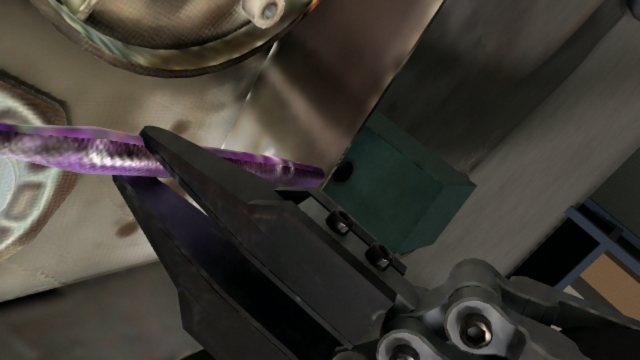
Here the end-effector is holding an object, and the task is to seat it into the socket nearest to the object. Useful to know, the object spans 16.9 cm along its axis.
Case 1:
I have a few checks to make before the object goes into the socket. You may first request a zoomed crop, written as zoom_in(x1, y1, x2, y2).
zoom_in(230, 110, 410, 290)
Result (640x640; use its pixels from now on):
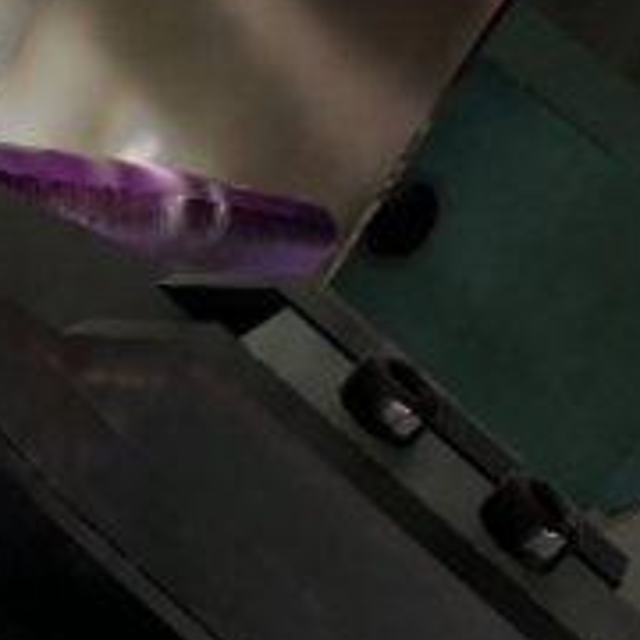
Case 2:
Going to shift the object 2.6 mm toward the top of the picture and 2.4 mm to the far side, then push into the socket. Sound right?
Not yet. Tilt the object's tail end 3° toward the bottom of the picture and 5° to the far side, pivoting on its leading end. Then make that move, and push it straight in.
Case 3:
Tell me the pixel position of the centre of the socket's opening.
[401, 221]
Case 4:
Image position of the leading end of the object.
[325, 244]
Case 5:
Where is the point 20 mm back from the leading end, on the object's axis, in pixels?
[222, 232]
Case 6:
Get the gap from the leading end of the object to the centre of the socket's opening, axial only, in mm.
18.9
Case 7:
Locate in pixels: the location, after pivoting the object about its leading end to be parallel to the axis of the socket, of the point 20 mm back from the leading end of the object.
[207, 242]
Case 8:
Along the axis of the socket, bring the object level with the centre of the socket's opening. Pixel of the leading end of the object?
[419, 245]
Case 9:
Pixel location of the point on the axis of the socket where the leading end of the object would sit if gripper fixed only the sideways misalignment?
[306, 217]
